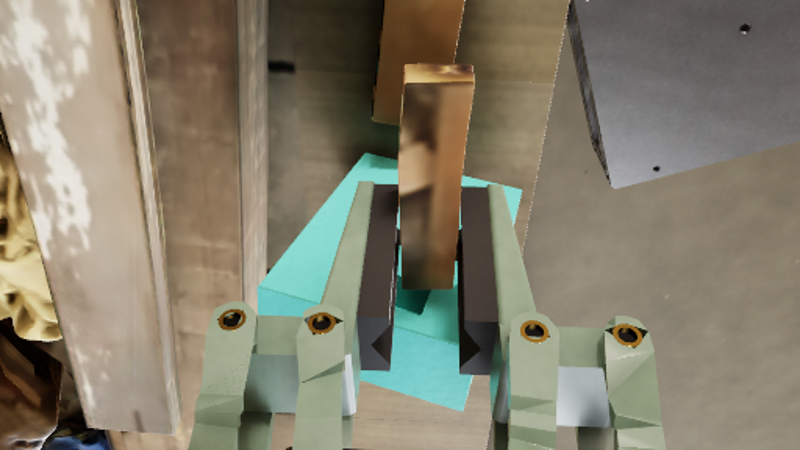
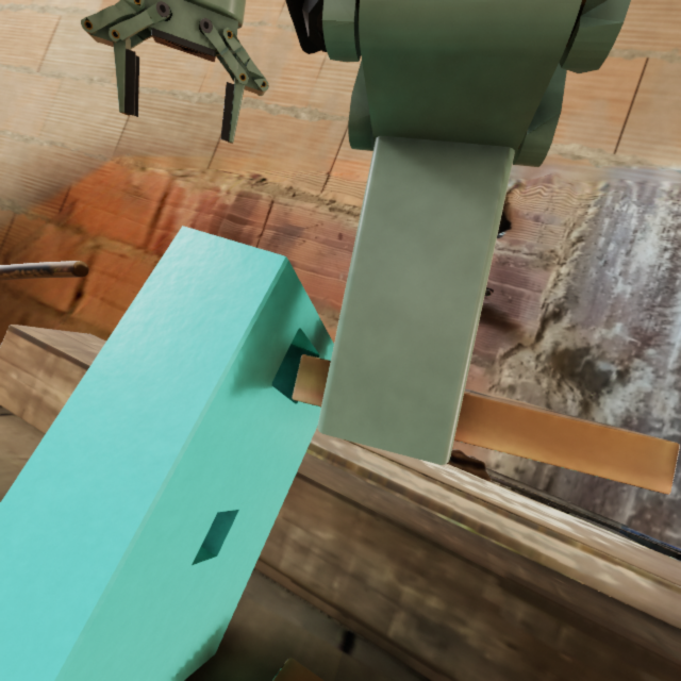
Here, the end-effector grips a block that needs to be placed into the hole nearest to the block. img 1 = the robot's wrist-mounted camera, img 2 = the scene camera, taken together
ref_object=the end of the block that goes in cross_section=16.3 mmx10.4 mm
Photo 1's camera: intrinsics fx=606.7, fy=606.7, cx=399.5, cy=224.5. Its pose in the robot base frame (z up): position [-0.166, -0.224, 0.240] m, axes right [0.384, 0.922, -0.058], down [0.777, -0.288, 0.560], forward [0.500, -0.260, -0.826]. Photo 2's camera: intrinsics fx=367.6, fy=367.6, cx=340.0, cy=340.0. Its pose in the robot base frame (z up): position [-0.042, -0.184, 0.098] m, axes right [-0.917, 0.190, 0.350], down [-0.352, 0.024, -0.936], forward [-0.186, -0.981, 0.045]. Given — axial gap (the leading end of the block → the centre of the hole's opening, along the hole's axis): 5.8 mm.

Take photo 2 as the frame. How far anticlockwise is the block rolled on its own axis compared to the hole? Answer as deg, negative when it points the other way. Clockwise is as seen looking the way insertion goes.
15
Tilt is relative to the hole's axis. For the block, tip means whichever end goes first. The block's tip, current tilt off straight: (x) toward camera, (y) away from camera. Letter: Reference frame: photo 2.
x
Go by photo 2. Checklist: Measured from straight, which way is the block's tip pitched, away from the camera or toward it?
The tip is pitched 5° toward the camera.
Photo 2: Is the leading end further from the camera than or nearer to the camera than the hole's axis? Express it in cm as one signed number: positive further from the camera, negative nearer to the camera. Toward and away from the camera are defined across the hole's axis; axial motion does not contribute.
-0.97
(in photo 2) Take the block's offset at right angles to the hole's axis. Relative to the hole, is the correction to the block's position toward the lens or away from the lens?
Away from the lens
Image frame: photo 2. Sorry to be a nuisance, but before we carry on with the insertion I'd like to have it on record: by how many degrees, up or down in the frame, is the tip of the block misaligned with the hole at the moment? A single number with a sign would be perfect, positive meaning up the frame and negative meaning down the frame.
-8°
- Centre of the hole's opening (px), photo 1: (394, 290)
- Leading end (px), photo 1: (427, 279)
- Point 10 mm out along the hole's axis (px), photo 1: (397, 266)
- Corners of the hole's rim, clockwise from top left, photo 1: (370, 267), (433, 284), (420, 316), (353, 296)
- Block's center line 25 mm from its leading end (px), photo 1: (429, 219)
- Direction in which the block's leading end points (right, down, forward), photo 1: [0.00, 0.75, 0.67]
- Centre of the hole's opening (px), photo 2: (298, 368)
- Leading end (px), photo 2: (302, 376)
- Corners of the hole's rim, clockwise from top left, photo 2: (299, 326), (320, 355), (296, 404), (269, 385)
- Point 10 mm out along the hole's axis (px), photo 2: (331, 382)
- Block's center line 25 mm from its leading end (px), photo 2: (407, 401)
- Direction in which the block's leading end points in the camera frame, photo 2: [-0.96, -0.21, 0.20]
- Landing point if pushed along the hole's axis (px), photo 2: (282, 368)
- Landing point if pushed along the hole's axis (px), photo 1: (424, 292)
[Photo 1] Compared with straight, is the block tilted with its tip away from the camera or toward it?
It's tilted with its tip away from the camera.
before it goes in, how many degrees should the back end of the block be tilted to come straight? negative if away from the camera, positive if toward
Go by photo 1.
-8°
